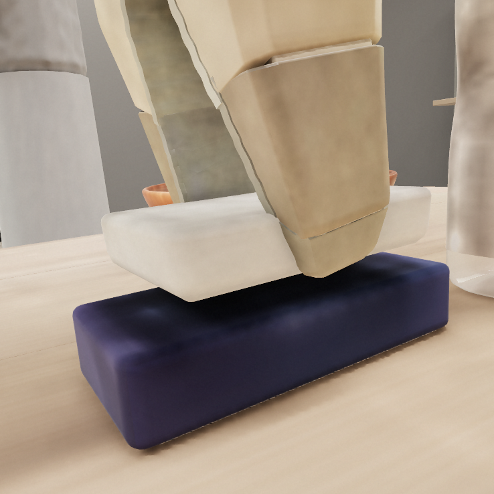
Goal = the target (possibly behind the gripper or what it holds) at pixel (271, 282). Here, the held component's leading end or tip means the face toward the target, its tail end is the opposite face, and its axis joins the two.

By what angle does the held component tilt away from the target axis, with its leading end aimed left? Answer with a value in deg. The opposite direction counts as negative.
-0.4
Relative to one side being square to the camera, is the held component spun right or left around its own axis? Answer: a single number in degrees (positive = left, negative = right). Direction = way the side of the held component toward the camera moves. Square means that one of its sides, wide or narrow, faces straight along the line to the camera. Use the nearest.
-35.2
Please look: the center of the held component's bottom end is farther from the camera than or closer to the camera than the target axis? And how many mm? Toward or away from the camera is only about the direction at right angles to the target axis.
closer, 7.5 mm
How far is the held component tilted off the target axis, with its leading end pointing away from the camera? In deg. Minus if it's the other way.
0.3
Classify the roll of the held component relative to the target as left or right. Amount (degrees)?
left, 0.3 deg
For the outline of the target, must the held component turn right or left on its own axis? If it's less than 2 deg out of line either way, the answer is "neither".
neither
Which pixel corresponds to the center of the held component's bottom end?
(269, 257)
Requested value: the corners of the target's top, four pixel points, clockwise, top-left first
(66, 306), (344, 243), (455, 262), (123, 363)
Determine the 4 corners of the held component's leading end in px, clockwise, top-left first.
(117, 269), (313, 229), (421, 245), (189, 307)
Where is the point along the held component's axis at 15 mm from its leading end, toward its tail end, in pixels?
(266, 214)
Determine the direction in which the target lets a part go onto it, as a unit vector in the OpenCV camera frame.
[0.07, 0.97, 0.21]
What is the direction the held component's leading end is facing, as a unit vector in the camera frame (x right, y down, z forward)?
[0.08, 0.97, 0.21]
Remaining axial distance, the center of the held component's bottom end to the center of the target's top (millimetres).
11.3 mm
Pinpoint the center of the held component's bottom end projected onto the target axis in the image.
(269, 252)
